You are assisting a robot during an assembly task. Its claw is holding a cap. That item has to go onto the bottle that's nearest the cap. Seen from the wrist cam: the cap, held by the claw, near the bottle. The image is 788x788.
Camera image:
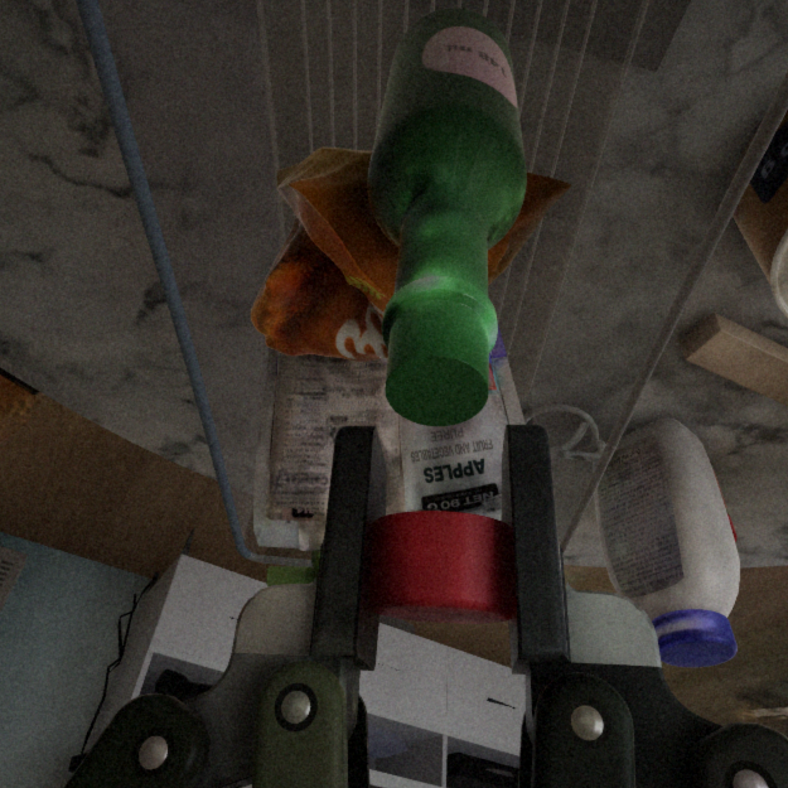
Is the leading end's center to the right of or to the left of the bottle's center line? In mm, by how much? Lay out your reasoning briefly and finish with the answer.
Leading end at [441, 529], bottle at [436, 393]
Gap along the axis ≈ 30.9 mm
Pushed straight on, it lands at [445, 396]
Its miss has a component of 9.6 px to the right
Scale that way ≈ 4.91 px/mm
Offset = 9.6 / 4.91 = 2.0 mm
Answer: 2.0 mm right
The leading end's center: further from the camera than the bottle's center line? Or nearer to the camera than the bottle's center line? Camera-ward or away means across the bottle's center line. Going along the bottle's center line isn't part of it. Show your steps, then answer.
Leading end at [441, 529], bottle at [436, 393]
Gap along the axis ≈ 30.9 mm
Pushed straight on, it lands at [445, 396]
Its miss has a component of 2.5 px further from the camera
Scale that way ≈ 3.34 px/mm
Offset = 2.5 / 3.34 = 0.7 mm
Answer: Further
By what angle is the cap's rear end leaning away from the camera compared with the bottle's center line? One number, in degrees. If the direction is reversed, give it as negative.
17
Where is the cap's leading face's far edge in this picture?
[440, 544]
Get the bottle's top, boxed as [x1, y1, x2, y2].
[384, 356, 488, 426]
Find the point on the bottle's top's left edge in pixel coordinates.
[384, 391]
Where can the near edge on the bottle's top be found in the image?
[437, 355]
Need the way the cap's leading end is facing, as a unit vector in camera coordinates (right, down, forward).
[0.07, -0.90, 0.43]
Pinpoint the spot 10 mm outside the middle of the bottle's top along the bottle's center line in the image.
[434, 431]
